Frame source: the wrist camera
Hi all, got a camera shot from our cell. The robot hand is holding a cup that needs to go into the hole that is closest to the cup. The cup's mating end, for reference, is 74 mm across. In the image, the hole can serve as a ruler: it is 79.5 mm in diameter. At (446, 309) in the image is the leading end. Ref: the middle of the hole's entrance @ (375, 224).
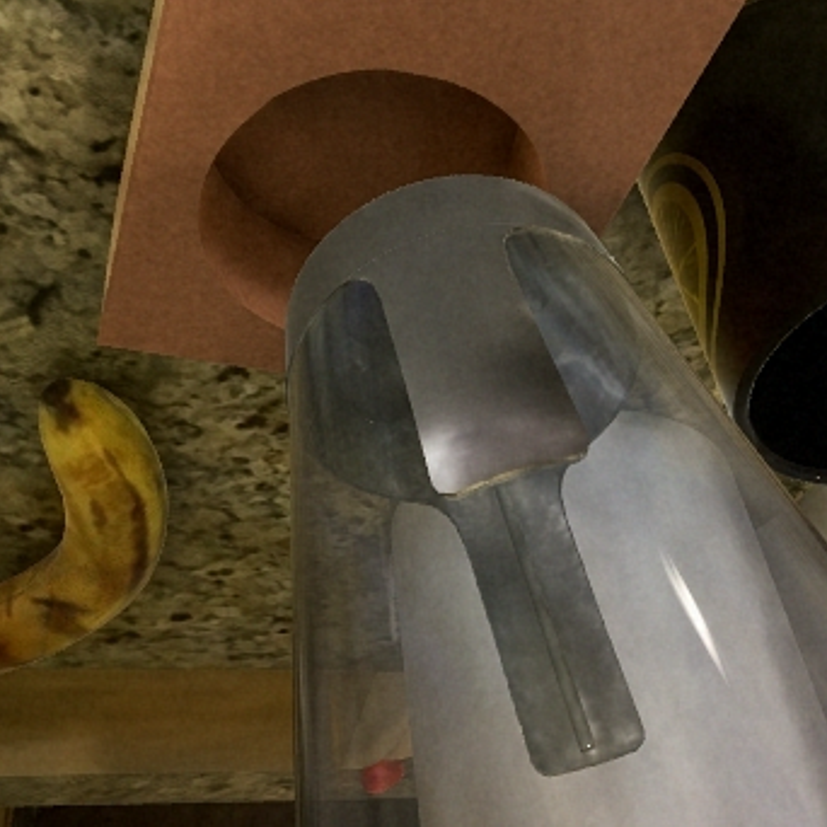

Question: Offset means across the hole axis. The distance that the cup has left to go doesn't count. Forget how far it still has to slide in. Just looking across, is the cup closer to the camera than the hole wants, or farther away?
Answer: farther away
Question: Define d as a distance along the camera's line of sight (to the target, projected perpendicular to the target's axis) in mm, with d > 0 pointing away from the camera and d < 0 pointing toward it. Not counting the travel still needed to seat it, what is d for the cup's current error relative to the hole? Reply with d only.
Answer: 3.3
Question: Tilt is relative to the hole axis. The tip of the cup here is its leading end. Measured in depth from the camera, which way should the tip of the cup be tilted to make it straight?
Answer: Toward the camera
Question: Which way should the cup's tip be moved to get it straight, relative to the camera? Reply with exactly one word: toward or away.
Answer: toward
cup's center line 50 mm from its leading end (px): (505, 481)
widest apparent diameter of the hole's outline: 351 px
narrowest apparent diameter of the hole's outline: 274 px
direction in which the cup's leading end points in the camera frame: [-0.18, -0.63, 0.75]
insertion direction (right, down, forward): [-0.10, -0.73, 0.68]
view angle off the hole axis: 40.5°
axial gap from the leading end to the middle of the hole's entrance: 27.0 mm
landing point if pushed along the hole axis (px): (431, 227)
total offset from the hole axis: 13.0 mm
